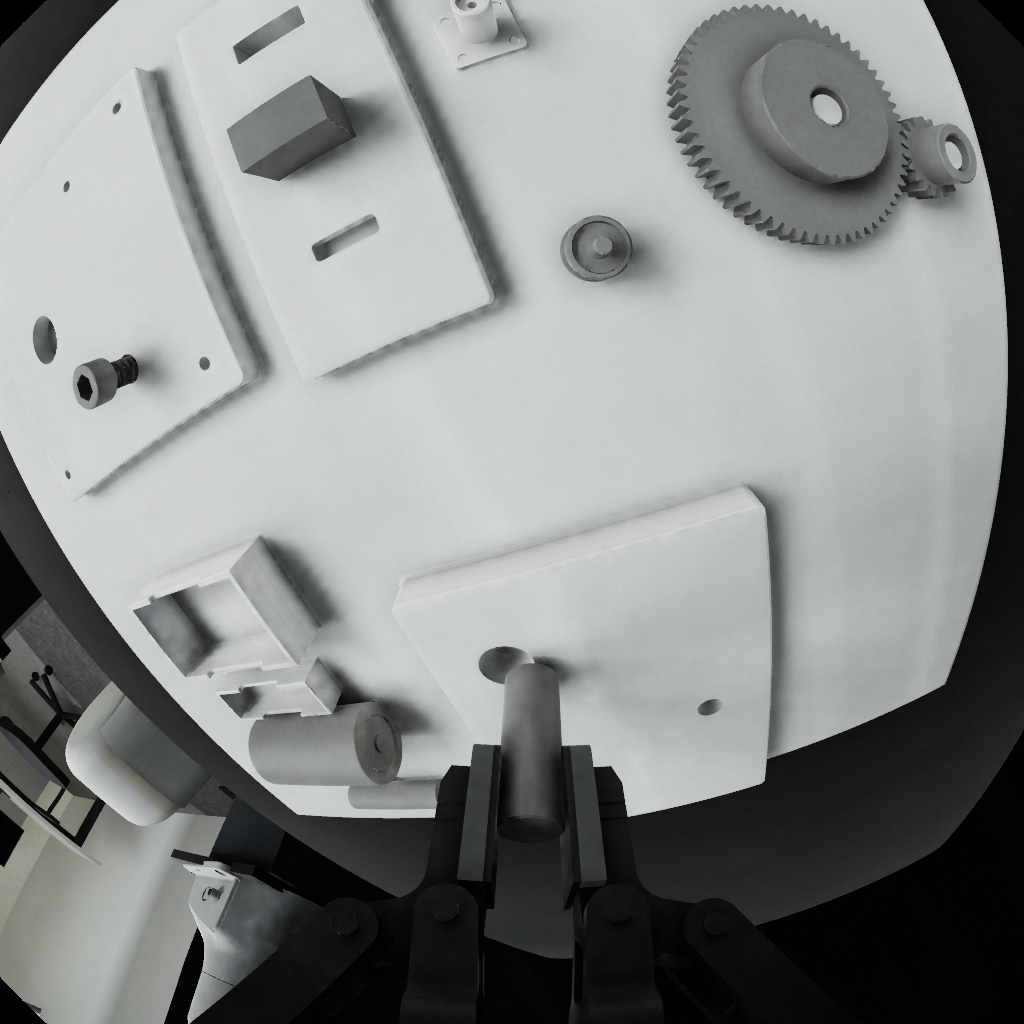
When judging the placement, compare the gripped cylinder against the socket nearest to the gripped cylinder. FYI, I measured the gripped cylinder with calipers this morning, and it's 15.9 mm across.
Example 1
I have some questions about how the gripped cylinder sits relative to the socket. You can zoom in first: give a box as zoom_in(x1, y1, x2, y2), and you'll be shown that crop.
zoom_in(380, 650, 660, 930)
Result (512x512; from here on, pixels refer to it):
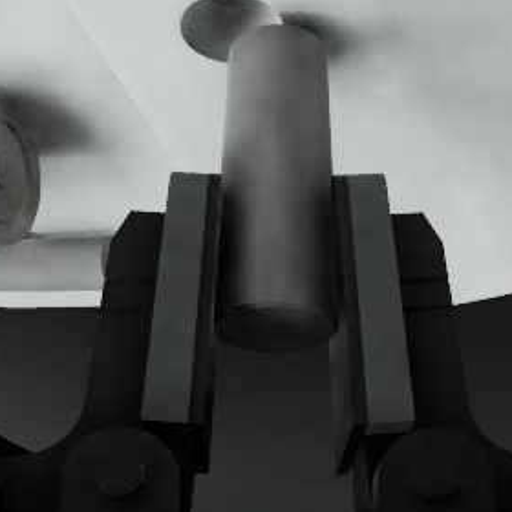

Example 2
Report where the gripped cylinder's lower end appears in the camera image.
[277, 55]

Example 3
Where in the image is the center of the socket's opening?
[231, 30]

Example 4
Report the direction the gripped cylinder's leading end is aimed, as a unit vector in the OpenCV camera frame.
[0.04, -0.46, 0.89]

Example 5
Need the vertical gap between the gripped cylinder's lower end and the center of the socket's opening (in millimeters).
3.7

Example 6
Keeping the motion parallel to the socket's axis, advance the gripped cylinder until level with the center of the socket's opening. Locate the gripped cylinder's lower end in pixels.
[278, 39]

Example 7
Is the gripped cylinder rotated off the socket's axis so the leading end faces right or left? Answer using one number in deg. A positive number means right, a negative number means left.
-1

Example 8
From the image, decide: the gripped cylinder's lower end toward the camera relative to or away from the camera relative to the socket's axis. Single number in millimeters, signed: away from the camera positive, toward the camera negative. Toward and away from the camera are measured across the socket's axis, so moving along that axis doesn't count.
+1.5

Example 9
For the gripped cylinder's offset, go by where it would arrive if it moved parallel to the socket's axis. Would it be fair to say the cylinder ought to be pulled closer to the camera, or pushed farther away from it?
pulled

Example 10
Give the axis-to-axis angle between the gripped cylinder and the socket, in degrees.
2
